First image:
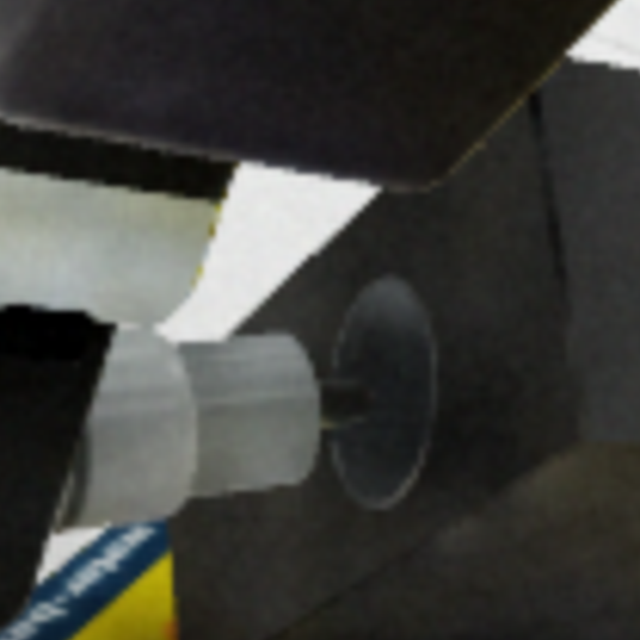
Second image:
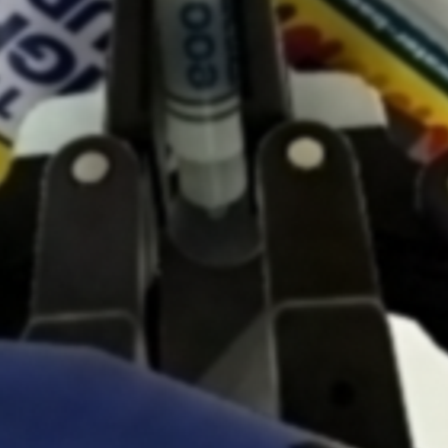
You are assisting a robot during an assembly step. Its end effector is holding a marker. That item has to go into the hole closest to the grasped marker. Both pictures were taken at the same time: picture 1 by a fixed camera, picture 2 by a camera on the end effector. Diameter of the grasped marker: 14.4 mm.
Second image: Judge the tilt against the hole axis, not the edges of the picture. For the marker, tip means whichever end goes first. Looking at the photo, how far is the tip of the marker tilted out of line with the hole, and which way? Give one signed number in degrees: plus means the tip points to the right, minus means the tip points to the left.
6°
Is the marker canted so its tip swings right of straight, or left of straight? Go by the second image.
Right
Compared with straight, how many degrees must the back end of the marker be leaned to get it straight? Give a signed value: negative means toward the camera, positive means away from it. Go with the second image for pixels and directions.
-7°
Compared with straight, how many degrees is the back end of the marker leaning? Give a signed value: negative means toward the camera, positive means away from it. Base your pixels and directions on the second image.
+7°
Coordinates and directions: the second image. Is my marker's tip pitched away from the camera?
No.
